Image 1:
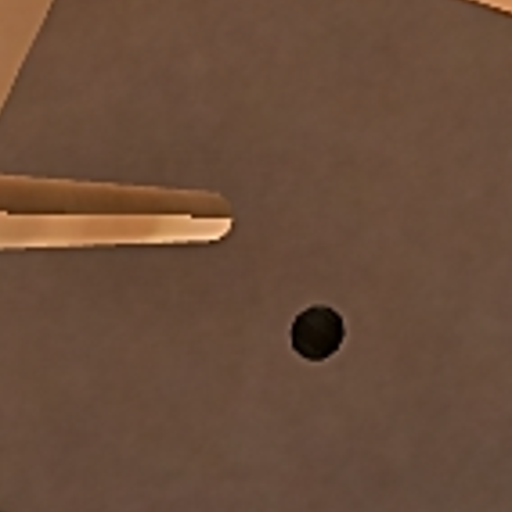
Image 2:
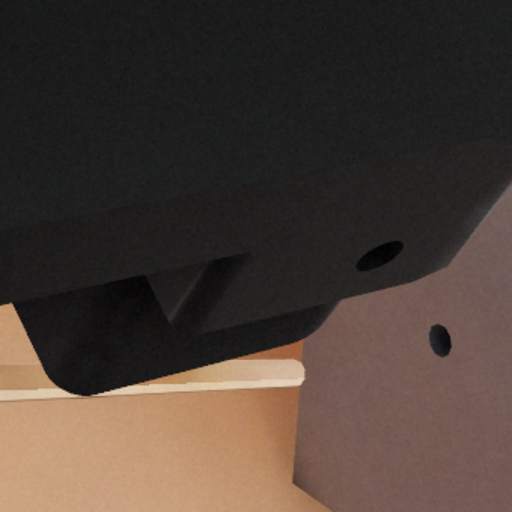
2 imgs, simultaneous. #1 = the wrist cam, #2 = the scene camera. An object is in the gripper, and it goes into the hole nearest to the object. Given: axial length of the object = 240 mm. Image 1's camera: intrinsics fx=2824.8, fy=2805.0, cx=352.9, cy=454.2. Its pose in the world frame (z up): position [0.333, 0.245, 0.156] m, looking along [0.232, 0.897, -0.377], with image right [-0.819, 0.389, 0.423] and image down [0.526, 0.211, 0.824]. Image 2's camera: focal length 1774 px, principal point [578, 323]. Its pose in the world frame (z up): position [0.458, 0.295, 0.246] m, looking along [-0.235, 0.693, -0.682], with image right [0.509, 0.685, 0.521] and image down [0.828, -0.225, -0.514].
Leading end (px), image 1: [209, 215]
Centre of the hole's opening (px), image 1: [317, 333]
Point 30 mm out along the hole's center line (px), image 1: [174, 231]
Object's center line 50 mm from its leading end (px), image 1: [24, 211]
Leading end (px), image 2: [293, 373]
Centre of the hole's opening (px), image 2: [440, 340]
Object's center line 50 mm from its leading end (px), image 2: [30, 381]
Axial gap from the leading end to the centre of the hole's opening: 25 mm
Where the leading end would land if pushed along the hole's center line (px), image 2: [427, 337]
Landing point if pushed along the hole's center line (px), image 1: [324, 301]
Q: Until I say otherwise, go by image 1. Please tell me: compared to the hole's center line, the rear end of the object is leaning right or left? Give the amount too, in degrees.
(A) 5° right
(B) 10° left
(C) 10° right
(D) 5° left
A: C
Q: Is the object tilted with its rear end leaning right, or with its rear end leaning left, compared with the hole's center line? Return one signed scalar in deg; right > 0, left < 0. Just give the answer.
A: 10
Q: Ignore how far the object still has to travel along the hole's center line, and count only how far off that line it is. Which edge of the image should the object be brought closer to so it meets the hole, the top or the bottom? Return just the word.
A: bottom
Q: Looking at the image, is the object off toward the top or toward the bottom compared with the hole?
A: It's off toward the top of the image.
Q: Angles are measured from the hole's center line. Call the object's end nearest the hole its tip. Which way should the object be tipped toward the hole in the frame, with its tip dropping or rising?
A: dropping
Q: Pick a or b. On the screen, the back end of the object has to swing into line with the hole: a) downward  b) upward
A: b
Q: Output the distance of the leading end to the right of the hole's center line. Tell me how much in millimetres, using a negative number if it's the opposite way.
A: 1
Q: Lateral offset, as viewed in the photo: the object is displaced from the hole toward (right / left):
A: Right
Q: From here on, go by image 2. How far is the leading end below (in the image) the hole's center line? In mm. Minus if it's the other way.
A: -1
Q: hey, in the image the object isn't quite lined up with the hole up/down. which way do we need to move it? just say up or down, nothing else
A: down
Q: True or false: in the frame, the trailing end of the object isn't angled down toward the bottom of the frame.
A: True
